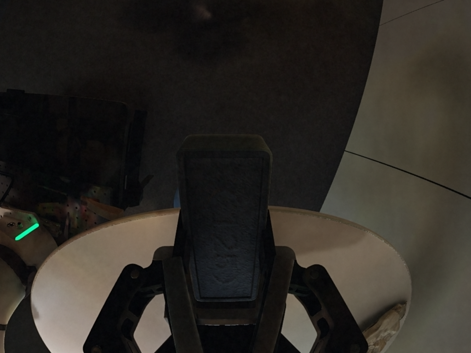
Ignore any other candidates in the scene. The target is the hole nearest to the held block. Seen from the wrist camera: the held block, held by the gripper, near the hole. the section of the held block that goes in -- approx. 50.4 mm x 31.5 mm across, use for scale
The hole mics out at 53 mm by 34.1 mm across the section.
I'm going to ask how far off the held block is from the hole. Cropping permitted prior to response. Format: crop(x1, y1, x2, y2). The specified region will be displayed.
crop(90, 83, 360, 353)
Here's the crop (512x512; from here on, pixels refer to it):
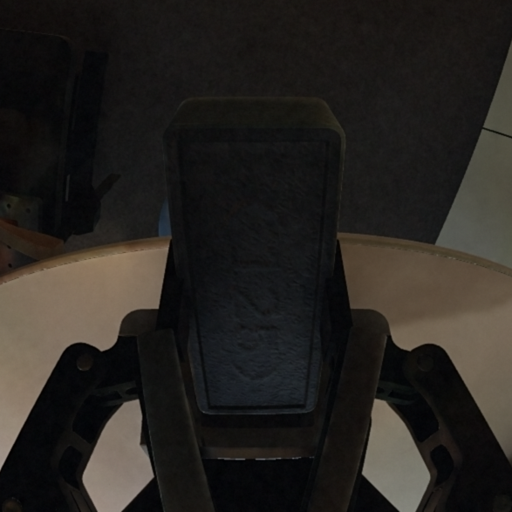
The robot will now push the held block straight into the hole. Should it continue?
No. Swing the held block's back end 8 degrees to the right and 15 degrees nearer to the camera, pivoting on its leading end. Then push it straight in.
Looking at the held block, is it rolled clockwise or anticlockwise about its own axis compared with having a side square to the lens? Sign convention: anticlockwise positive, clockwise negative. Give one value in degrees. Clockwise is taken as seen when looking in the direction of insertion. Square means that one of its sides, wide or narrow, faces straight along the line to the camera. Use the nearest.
0
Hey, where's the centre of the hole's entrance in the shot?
(256, 394)
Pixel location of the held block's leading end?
(256, 388)
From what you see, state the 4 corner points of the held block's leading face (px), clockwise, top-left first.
(207, 363), (304, 361), (311, 413), (202, 415)
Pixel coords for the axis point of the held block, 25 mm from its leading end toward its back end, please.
(256, 352)
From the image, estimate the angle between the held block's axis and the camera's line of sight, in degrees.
37
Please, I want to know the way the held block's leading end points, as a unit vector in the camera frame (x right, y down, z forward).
[-0.02, 0.91, 0.42]
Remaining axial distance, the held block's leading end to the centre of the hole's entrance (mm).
8.2 mm
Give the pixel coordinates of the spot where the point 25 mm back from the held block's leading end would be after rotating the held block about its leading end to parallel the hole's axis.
(261, 366)
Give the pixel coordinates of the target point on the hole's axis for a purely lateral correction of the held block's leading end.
(257, 388)
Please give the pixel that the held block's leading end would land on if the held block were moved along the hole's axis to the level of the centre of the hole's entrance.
(255, 394)
